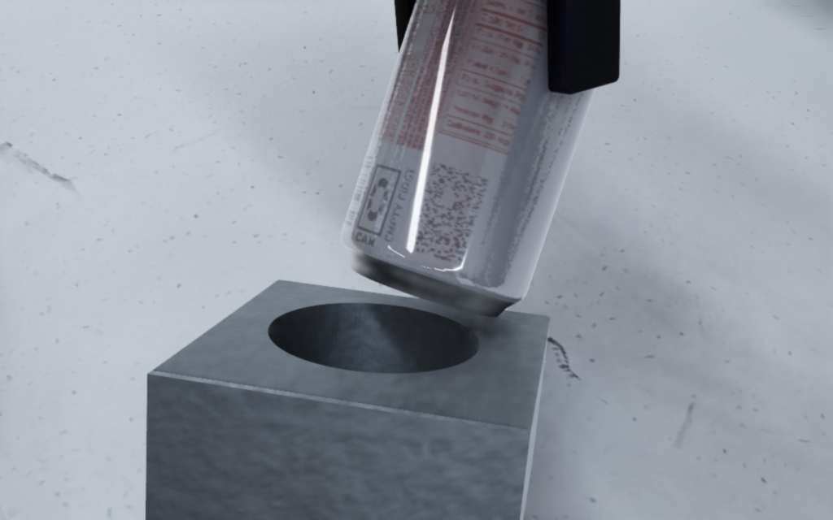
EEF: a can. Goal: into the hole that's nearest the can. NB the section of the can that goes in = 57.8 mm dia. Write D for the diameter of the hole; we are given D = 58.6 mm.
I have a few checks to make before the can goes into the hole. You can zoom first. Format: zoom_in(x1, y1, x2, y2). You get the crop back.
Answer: zoom_in(190, 0, 700, 510)
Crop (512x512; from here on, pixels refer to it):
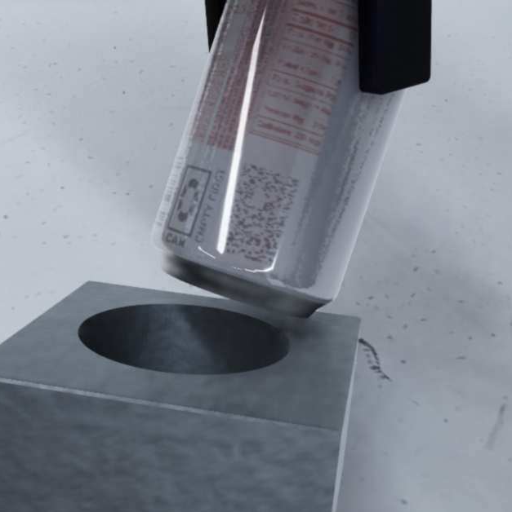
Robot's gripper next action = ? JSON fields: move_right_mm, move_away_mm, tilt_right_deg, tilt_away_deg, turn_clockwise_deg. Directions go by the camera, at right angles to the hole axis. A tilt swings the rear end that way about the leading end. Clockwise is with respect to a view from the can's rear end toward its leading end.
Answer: {"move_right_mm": -13.2, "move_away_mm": -19.9, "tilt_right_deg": -13, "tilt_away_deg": -11, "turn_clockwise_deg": 0}
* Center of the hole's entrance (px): [185, 335]
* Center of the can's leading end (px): [234, 293]
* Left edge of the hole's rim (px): [79, 326]
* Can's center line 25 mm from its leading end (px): [260, 213]
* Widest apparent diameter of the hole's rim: 213 px
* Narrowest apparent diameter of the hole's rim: 69 px
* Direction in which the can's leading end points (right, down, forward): [-0.31, 0.95, 0.05]
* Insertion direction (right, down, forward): [-0.08, 0.97, 0.24]
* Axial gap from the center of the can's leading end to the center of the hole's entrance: 7.5 mm
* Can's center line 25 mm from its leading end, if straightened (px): [242, 211]
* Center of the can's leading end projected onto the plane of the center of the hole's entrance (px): [232, 317]
